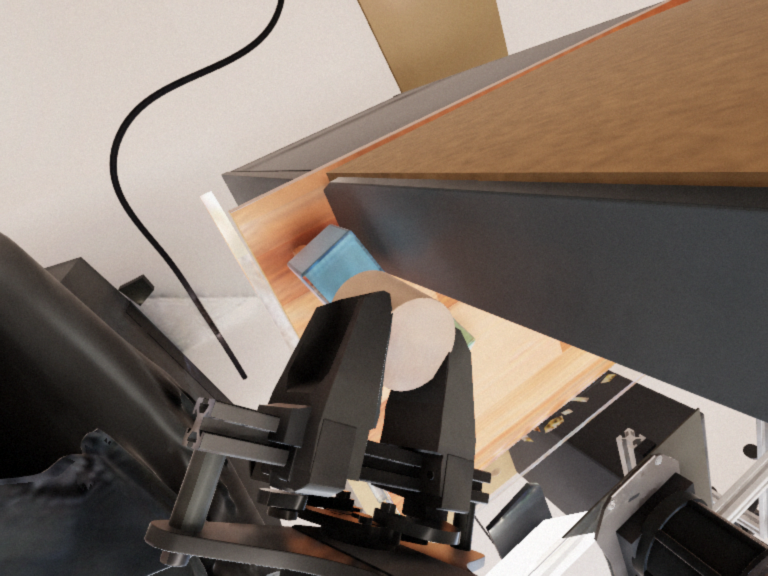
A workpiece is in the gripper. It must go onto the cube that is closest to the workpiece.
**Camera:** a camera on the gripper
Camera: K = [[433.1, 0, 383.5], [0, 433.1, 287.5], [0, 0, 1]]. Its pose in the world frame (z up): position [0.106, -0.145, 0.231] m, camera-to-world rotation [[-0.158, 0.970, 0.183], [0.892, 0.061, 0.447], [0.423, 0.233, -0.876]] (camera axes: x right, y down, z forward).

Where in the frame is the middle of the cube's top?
[347, 276]

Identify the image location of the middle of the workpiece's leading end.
[367, 310]

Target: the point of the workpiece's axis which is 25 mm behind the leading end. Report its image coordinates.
[406, 339]

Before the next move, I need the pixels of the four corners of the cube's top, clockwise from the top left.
[299, 276], [350, 228], [389, 277], [343, 322]

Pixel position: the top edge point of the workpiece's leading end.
[368, 270]

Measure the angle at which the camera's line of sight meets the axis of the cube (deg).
23.9°

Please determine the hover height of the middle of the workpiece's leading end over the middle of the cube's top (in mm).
46.1 mm

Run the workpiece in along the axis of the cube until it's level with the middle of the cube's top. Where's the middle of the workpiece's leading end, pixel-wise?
[326, 281]

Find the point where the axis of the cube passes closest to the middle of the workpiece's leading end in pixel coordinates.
[392, 304]

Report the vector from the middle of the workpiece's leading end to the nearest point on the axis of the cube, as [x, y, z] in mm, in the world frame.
[-2.8, 9.1, 0.0]

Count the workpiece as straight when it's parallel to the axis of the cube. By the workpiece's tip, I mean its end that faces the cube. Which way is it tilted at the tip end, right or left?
left

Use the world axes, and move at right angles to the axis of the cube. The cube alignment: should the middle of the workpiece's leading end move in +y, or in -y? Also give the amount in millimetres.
+y, 9.1 mm

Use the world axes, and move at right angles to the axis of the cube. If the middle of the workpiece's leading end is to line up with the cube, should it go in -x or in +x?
-x

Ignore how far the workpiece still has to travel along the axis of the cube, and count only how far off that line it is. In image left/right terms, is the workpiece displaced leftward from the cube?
Yes

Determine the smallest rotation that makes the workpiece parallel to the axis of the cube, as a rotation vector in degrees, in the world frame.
[5, -3, 0]

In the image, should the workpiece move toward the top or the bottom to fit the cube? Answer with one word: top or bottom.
top

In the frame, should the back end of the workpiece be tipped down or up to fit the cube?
up

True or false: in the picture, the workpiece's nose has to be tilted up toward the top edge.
False
